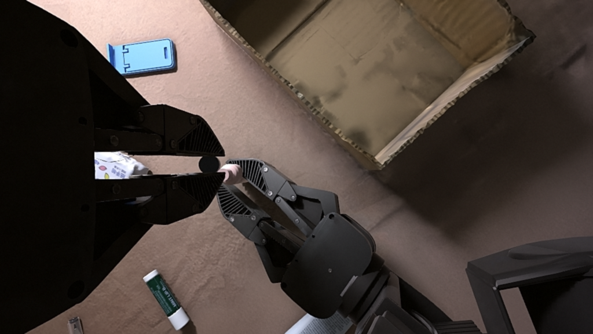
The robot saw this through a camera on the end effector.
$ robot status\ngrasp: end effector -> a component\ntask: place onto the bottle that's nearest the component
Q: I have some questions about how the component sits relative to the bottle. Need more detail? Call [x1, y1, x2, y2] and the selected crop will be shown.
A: [170, 110, 270, 210]
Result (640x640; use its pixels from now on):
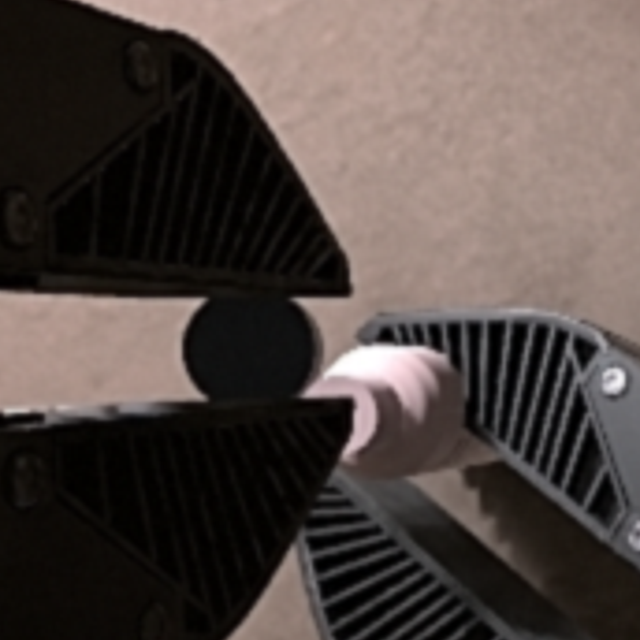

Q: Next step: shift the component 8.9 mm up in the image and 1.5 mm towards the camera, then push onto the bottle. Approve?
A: No. That move goes the wrong way. Swing the component's rear end 17° away from the camera, pivoting on its leading end. Shift the component 8.9 mm down in the image and 1.5 mm towards the camera. Then push it straight on.

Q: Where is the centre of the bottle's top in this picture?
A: x=337, y=415

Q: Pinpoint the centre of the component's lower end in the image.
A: x=263, y=350

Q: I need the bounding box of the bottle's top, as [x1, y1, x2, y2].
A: [298, 374, 376, 455]

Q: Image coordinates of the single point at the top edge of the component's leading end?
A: x=262, y=291

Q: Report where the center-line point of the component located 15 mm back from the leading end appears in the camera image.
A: x=247, y=349

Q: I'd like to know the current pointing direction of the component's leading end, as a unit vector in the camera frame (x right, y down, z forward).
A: [-0.22, 0.00, 0.98]

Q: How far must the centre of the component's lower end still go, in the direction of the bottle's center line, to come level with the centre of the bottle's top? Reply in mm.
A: 21.1 mm

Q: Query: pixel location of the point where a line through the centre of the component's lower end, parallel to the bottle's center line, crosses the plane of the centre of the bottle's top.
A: x=326, y=352
